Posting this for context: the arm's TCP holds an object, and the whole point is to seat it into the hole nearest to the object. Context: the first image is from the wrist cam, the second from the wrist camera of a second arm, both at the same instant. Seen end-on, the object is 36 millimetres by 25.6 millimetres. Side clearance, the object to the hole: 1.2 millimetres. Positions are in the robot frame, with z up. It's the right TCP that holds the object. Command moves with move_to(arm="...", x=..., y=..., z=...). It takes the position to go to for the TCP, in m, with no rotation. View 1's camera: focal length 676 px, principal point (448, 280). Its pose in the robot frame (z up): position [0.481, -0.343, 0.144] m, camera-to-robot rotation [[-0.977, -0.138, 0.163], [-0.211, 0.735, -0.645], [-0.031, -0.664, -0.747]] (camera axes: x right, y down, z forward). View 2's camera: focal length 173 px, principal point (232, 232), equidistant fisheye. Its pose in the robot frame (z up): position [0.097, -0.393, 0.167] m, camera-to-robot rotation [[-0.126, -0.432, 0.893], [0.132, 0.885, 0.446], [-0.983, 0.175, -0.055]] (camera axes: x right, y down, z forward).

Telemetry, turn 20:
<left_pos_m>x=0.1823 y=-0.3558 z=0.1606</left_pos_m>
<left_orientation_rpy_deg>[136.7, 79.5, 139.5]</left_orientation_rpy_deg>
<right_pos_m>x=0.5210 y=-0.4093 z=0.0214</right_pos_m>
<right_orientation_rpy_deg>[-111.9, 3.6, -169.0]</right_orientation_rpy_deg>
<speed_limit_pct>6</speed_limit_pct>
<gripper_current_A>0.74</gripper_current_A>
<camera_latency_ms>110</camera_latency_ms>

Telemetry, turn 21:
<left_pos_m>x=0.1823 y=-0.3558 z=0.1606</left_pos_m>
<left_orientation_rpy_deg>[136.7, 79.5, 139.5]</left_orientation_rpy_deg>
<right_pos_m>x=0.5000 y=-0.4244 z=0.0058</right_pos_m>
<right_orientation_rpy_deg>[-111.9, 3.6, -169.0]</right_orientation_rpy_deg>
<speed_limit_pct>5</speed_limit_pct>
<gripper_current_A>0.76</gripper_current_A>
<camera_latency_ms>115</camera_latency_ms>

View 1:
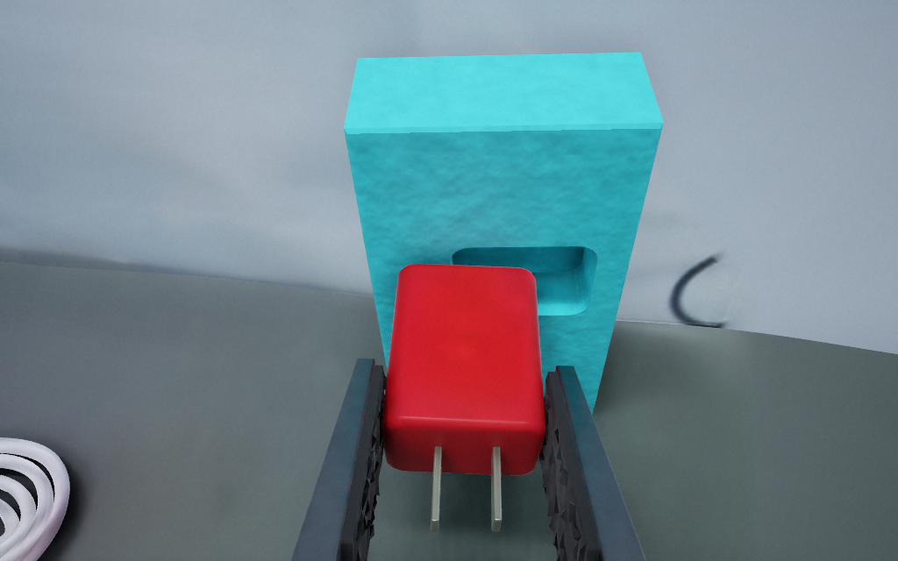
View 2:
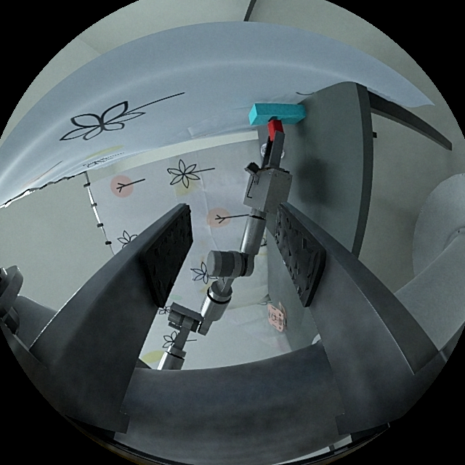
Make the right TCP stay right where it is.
move_to(arm="right", x=0.5000, y=-0.4244, z=0.0058)

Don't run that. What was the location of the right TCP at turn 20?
x=0.5210 y=-0.4093 z=0.0214

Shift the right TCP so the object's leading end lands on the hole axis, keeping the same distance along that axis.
move_to(arm="right", x=0.4851, y=-0.4274, z=0.0078)
